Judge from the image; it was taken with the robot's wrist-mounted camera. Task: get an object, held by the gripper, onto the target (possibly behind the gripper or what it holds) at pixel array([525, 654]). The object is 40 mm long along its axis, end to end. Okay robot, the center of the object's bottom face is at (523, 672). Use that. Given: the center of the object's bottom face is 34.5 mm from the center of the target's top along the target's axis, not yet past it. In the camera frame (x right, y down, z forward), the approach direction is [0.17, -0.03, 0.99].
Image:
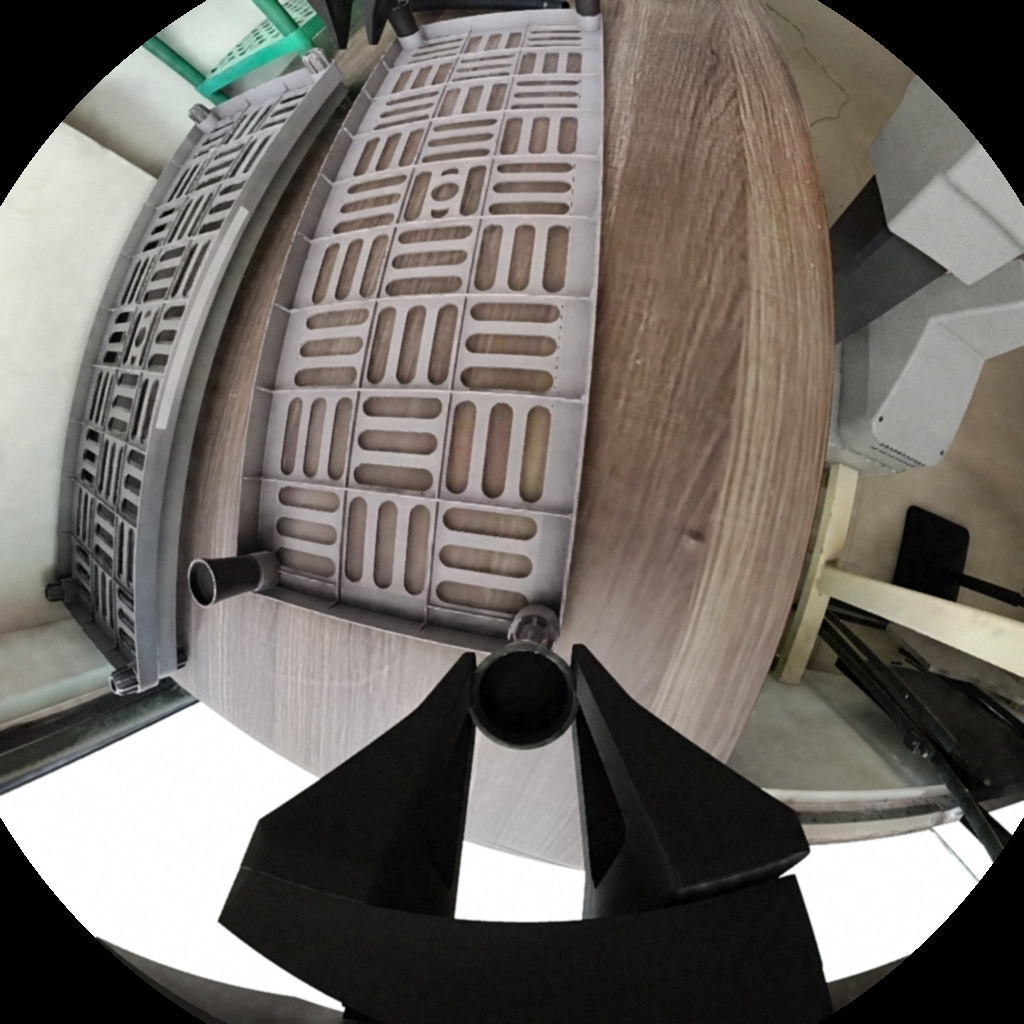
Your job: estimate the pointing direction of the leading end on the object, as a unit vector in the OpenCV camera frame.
[0.03, 0.22, 0.97]

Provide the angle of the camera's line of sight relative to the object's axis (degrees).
10

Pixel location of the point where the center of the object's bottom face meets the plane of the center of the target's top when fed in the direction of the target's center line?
(535, 640)

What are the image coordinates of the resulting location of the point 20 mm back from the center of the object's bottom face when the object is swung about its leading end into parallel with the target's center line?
(514, 698)

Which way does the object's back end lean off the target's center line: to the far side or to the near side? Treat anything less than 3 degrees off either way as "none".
near side

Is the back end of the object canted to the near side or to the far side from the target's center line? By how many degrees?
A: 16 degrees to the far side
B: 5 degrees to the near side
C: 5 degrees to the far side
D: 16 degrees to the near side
D

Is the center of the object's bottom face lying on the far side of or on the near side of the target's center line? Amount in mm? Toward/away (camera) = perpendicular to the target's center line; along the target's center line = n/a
7.9 mm to the near side

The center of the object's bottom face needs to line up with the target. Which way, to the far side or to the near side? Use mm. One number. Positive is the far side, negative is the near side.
+7.9

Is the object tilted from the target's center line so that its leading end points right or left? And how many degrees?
3 degrees left

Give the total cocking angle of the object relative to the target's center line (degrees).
16
